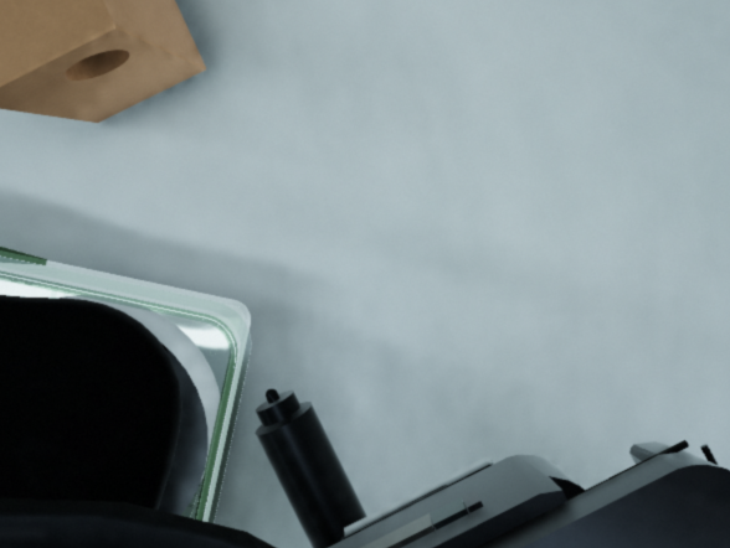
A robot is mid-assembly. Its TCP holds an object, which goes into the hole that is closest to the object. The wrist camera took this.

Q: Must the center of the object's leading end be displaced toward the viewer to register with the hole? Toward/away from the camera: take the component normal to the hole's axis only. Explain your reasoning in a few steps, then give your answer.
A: Leading end at x=268, y=389, hole at x=97, y=65
Gap along the axis ≈ 76.3 mm
Pushed straight in, it lands at x=112, y=51
Its miss has a component of 8.0 px toward the viewer
Scale that way ≈ 1.51 px/mm
Offset = 8.0 / 1.51 = 5.3 mm
Final answer: no
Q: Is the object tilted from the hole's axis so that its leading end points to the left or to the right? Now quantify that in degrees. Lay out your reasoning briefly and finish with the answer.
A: Leading end at x=268, y=389
30 mm back along its center line: x=332, y=518
If it were straight, that would be at x=329, y=519
The difference has a component of 3.5 px to the right
At about 4.93 px/mm, that's 3.5 / 4.93 = 0.7 mm
Its rear end leans asin(0.7 / 30) = 1° that way, so its leading end points to the left
Final answer: left, 1°
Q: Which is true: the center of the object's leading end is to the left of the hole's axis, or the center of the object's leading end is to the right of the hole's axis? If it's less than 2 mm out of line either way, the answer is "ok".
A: right
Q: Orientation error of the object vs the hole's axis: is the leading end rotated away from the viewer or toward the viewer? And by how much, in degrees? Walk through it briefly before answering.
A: If it were straight, the object would be seen about 100° from end-on
It's seen about 99° from end-on
Its rear end leans 100 - 99 = 1° toward the viewer, so its leading end points away from the viewer
Final answer: away, 1°
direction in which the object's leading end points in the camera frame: [-0.44, -0.90, -0.02]
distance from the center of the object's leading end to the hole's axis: 6.5 mm
